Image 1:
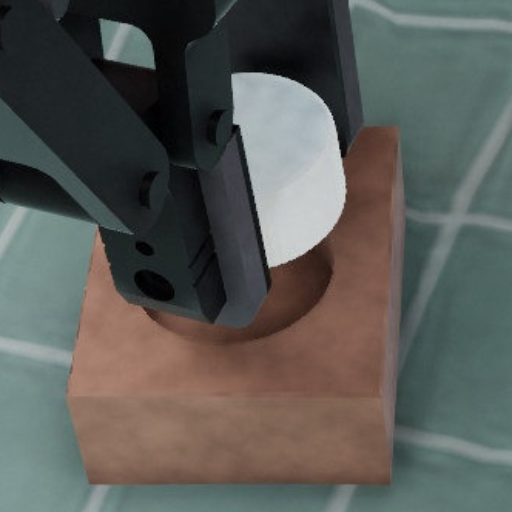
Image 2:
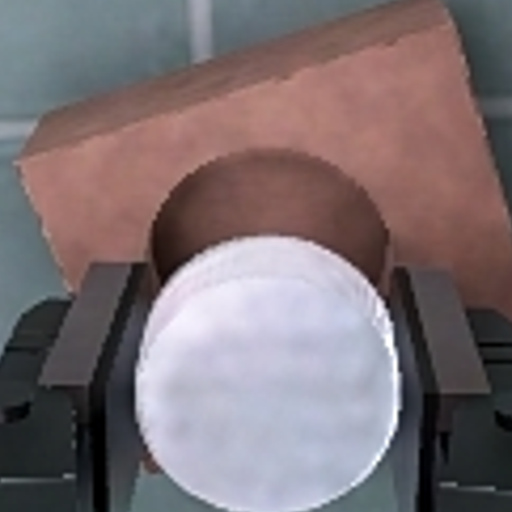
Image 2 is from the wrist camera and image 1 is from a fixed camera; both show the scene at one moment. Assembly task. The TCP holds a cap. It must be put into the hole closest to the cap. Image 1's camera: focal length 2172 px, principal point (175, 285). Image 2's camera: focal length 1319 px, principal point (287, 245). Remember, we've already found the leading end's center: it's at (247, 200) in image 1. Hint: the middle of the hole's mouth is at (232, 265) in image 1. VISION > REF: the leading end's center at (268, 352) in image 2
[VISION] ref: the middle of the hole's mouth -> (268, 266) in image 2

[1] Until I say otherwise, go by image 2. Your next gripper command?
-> Move the cap 4.5 mm closer to the camera. Then guide it straight in.
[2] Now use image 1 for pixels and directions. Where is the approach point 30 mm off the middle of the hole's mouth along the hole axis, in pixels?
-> (210, 132)
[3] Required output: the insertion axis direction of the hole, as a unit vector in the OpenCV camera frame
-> [0.13, 0.66, 0.74]
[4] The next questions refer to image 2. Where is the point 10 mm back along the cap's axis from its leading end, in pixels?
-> (267, 389)
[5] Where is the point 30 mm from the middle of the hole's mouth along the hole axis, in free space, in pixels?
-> (265, 370)
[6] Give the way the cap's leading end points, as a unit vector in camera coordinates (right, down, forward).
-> [0.00, -0.34, 0.94]
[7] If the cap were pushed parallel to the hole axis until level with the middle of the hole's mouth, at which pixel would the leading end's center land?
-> (269, 297)
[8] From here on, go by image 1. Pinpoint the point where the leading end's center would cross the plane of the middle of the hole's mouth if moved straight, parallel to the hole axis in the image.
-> (258, 271)
